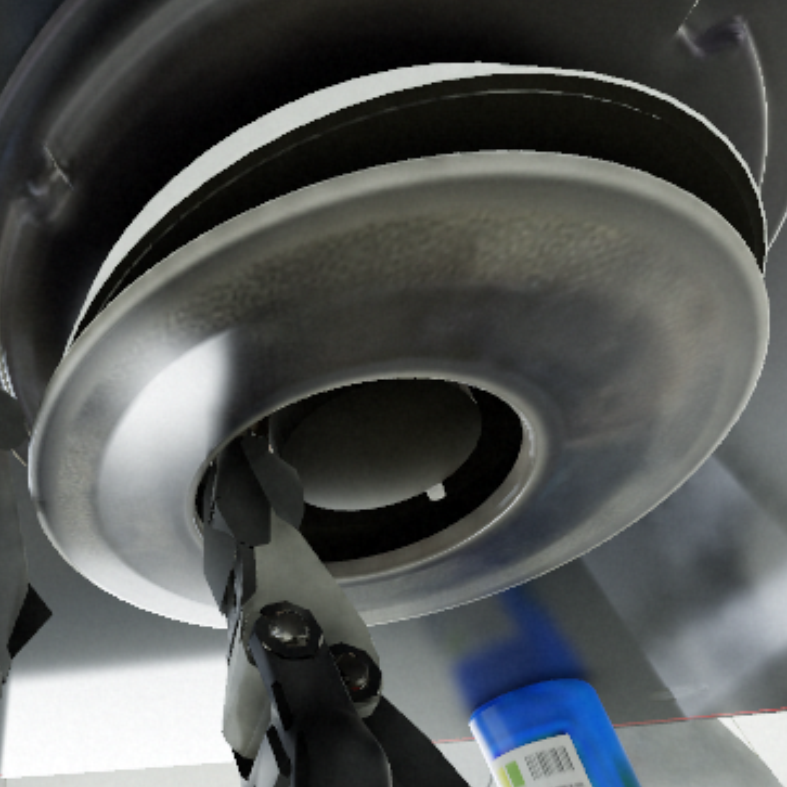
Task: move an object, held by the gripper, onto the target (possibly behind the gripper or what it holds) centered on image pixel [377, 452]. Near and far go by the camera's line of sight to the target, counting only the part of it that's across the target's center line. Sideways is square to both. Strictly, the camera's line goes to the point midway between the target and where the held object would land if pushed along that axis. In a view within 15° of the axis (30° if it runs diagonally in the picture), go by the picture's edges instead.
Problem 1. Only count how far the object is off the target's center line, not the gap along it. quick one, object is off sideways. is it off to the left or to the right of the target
to the left
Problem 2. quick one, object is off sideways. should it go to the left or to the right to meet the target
to the right
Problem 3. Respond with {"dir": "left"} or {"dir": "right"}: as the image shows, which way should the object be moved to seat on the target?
{"dir": "right"}
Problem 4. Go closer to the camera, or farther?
Closer.
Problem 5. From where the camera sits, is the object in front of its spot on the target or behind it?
behind
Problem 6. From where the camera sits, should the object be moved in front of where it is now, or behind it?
in front
